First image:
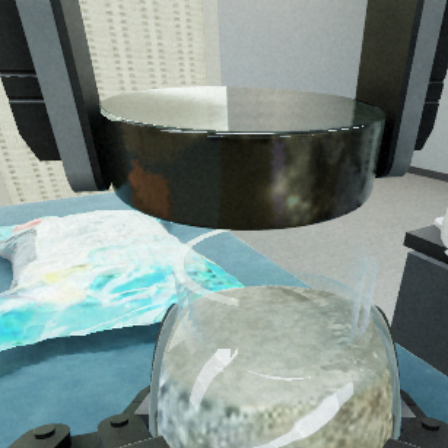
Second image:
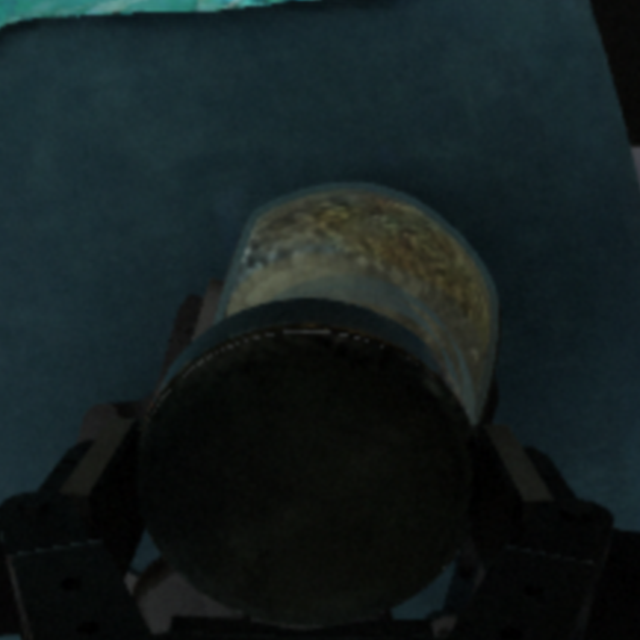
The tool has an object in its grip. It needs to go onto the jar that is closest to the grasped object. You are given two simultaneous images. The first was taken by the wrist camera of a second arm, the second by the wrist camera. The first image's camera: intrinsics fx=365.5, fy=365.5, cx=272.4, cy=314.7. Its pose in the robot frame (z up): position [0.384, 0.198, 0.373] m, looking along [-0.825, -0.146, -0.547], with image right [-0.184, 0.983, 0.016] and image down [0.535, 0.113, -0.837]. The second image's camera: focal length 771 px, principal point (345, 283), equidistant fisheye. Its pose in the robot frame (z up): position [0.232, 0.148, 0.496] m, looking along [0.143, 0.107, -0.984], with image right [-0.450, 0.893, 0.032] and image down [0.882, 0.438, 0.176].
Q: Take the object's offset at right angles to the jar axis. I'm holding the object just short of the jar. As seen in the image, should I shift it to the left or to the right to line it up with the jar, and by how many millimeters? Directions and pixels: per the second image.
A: To the right, 8.3 mm
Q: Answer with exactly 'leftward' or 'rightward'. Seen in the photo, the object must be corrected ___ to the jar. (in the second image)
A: rightward
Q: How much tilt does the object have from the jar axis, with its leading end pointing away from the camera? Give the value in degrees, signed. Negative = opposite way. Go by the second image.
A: -5
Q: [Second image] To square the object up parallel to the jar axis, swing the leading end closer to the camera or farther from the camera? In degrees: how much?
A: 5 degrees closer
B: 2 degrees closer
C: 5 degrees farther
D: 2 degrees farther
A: C
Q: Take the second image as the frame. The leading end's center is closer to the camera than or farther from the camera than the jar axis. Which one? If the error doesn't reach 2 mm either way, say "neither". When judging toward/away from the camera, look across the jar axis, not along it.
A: neither
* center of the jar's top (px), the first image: (275, 256)
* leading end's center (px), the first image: (245, 178)
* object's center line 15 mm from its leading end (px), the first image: (244, 114)
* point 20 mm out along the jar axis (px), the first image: (276, 188)
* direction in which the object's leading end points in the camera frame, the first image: [-0.03, 0.79, 0.61]
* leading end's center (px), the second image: (309, 451)
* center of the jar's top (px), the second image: (346, 415)
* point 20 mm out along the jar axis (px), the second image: (349, 448)
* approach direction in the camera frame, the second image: [-0.03, -0.18, 0.98]
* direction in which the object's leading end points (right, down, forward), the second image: [-0.03, -0.25, 0.97]
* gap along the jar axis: 22.7 mm
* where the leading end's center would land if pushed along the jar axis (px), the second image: (310, 413)
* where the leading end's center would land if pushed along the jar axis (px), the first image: (247, 258)
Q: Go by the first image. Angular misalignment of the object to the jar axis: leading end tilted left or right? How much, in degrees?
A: left, 1 degree
